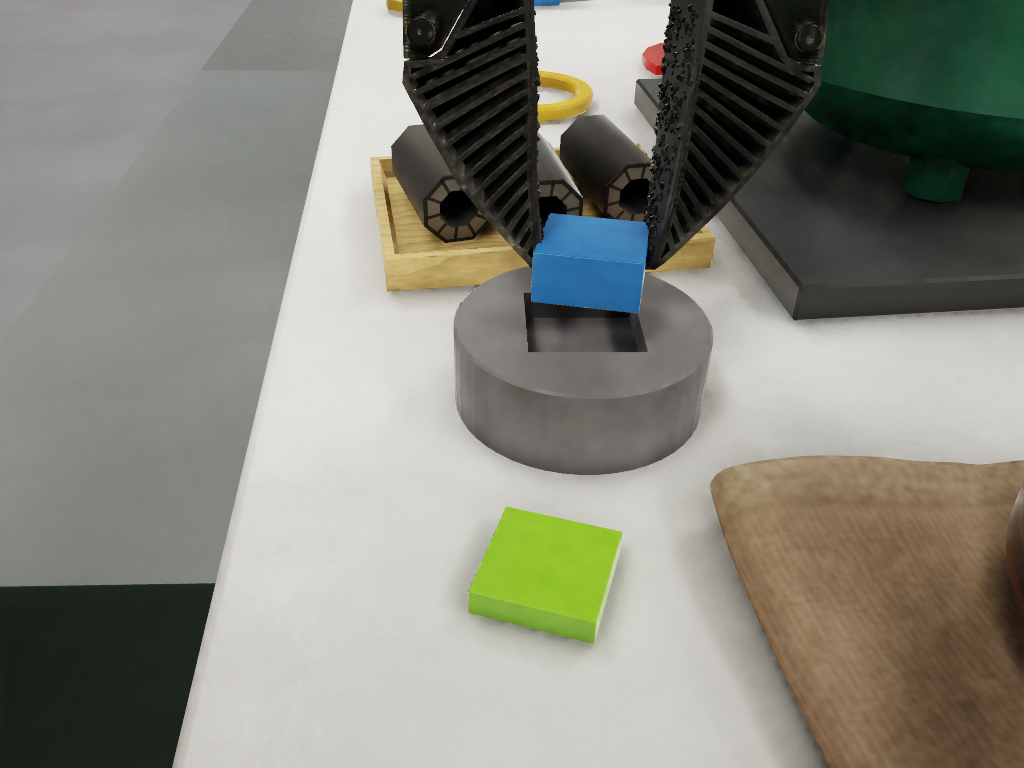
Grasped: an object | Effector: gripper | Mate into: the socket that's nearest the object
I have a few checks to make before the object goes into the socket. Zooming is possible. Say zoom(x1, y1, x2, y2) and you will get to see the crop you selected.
zoom(470, 190, 710, 430)
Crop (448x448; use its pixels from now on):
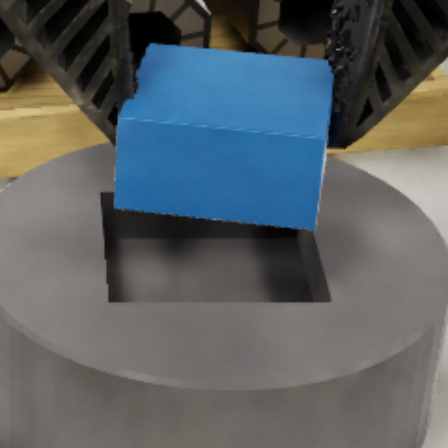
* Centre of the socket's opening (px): (210, 244)
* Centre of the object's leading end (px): (224, 177)
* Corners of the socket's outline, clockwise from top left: (100, 191), (301, 191), (332, 302), (108, 302)
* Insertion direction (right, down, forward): [-0.02, 0.82, 0.58]

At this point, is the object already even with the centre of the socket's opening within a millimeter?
No
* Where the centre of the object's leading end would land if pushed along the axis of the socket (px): (220, 240)
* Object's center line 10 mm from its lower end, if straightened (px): (230, 104)

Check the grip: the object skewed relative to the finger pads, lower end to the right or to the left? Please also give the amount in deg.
0°

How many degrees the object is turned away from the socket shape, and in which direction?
12° clockwise

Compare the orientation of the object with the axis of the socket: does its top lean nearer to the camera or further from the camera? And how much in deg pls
3° further

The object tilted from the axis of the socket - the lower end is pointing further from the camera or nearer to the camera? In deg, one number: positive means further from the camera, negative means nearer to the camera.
-3

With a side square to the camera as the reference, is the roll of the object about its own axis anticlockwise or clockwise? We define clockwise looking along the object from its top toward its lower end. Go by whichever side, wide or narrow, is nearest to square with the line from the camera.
Clockwise

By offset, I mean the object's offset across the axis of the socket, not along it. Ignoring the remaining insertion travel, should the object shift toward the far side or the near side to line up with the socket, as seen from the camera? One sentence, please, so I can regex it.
It should shift toward the near side.

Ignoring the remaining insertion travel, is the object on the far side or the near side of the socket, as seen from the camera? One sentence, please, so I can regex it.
It is on the far side.
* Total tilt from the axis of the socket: 3°
